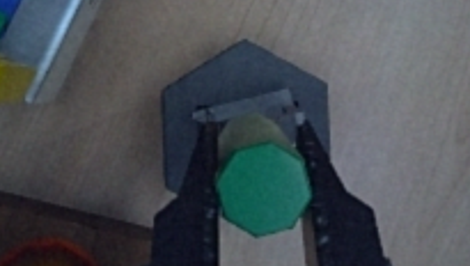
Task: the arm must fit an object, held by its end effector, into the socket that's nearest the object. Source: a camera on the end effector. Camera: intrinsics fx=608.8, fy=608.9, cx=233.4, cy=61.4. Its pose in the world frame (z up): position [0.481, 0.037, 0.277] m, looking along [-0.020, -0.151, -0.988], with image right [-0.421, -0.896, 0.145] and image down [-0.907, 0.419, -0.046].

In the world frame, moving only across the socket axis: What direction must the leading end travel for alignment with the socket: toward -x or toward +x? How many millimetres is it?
3.7 mm -x
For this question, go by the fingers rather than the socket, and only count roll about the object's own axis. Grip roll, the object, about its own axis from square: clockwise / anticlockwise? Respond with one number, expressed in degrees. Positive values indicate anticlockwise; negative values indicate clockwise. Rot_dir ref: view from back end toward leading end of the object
13
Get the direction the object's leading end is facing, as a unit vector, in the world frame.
[-0.01, -0.14, -0.99]
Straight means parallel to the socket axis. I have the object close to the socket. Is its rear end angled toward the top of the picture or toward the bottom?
Bottom
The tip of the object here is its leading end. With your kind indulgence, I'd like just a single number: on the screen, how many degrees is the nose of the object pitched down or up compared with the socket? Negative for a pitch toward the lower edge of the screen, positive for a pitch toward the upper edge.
+3°
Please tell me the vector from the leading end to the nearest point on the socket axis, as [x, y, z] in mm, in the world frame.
[-3.7, -0.2, 0.0]
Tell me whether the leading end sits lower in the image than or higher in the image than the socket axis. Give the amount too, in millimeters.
3.2 mm higher
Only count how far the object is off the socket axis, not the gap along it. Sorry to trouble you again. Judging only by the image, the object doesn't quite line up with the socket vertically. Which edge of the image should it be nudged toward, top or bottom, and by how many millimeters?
Bottom, 3.2 mm
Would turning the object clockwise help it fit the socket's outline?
Yes.
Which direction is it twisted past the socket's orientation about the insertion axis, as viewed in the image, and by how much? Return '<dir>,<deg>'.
counterclockwise,12
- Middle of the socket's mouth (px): (249, 135)
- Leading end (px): (246, 127)
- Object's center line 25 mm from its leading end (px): (249, 135)
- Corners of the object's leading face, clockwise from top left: (190, 111), (288, 86), (302, 144), (204, 169)
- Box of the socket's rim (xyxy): [195, 101, 301, 169]
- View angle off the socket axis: 11°
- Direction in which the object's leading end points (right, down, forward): [-0.02, -0.01, 1.00]
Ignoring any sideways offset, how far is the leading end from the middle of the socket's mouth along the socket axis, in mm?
Hard to tell from nearly end-on: probably 0 to 19 mm. A side view would help.
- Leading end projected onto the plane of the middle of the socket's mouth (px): (244, 127)
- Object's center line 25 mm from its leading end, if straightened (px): (258, 132)
